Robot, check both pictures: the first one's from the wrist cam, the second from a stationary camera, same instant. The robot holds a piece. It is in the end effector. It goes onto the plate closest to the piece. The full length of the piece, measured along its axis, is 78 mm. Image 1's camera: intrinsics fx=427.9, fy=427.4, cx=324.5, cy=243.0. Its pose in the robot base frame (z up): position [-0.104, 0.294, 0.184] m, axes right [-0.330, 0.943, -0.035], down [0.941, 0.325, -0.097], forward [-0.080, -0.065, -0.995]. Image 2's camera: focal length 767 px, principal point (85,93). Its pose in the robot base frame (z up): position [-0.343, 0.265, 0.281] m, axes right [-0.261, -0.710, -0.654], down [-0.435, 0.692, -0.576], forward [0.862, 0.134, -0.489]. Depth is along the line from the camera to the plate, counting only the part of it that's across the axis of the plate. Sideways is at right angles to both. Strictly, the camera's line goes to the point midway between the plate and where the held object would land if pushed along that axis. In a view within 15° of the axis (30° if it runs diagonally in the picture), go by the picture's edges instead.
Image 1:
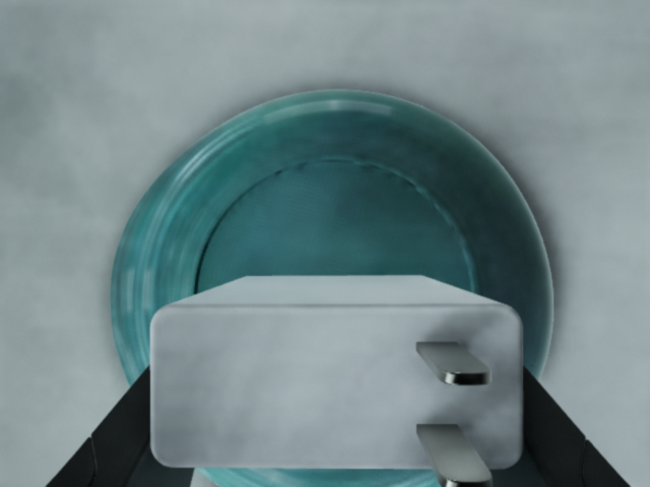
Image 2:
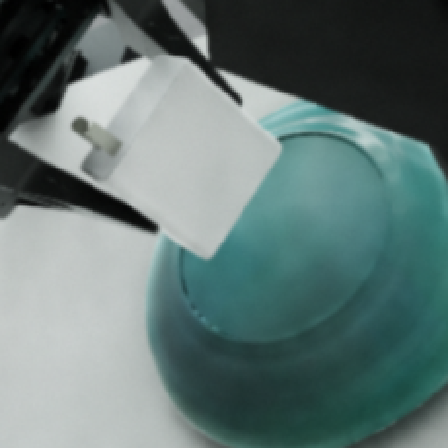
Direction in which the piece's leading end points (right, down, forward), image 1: [0.02, 0.00, 1.00]
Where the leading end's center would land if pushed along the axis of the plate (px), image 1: (335,312)
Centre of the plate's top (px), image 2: (274,232)
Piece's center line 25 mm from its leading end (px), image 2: (192,164)
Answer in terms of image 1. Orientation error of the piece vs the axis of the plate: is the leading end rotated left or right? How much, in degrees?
1 deg left
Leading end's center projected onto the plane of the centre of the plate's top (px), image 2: (265,227)
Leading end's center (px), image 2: (230,196)
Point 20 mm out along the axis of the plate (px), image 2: (249,209)
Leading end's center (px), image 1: (334,318)
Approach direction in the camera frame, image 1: [0.04, 0.10, 0.99]
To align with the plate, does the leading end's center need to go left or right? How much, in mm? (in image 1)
0.1 mm right
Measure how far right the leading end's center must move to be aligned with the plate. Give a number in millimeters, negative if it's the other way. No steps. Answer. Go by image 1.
0.1
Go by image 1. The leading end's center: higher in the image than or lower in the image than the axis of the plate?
Lower
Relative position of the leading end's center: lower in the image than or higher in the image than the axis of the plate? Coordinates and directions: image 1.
Lower
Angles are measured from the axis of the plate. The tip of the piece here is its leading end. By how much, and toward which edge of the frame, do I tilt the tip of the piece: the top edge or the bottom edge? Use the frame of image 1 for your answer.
5° toward the bottom edge
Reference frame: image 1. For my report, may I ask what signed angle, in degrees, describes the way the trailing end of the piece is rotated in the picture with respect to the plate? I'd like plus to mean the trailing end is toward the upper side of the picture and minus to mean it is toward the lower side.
-5°
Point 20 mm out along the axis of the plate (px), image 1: (335,297)
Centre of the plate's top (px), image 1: (335,296)
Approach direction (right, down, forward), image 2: [0.65, 0.58, 0.49]
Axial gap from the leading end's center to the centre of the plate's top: 27.8 mm
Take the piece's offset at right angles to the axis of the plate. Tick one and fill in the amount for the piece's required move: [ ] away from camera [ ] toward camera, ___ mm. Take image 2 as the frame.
Toward camera, 5.8 mm
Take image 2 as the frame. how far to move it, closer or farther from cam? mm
closer, 5.8 mm
